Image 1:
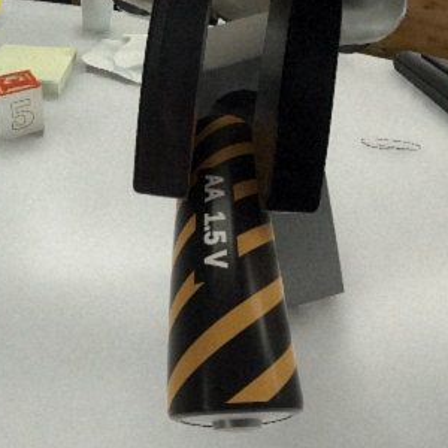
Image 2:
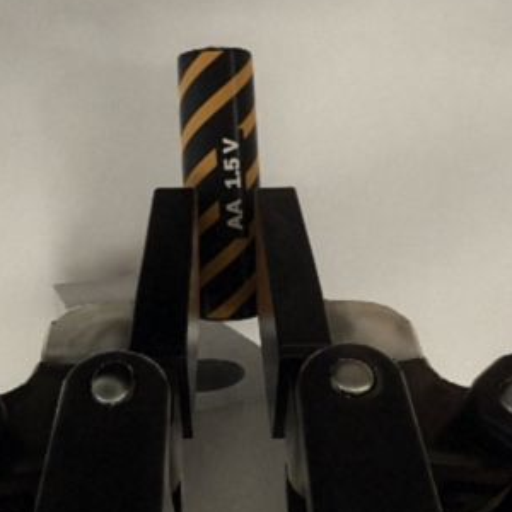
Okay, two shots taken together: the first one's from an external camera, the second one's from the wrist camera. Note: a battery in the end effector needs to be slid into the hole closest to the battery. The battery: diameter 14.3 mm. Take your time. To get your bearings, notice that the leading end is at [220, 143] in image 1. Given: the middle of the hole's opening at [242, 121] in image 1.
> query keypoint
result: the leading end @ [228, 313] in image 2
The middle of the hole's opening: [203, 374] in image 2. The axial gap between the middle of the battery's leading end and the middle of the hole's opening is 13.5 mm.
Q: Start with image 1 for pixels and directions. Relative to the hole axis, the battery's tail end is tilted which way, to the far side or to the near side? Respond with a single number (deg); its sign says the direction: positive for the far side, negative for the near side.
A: +4
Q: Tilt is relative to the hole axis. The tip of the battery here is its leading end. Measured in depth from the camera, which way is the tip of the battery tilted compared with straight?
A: Toward the camera
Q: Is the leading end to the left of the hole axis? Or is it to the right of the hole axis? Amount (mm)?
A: 5.1 mm left
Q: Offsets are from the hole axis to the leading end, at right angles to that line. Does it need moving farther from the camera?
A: Yes.
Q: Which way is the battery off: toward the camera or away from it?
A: Toward the camera, 3.6 mm.
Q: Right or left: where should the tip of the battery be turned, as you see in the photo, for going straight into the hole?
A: left
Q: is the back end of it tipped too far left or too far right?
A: left
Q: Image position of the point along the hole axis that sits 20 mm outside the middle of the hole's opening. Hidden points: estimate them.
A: [251, 175]
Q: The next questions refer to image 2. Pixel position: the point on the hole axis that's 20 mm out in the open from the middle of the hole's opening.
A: [195, 278]
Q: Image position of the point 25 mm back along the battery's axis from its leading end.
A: [221, 180]
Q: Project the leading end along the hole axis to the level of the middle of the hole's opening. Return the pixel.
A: [233, 377]
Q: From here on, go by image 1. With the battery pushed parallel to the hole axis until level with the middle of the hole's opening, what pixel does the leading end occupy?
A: [218, 110]
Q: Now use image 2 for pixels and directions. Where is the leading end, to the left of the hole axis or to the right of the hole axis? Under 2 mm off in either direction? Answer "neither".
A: Right
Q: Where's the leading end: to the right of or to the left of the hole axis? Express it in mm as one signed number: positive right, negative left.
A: +5.7
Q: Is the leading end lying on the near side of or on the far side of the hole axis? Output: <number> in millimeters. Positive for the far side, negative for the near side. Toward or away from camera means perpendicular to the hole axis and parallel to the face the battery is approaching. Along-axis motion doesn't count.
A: -2.5
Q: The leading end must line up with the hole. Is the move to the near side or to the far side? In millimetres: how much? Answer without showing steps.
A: 2.5 mm to the far side
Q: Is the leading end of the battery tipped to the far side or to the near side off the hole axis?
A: Near side
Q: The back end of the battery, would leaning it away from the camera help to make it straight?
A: No
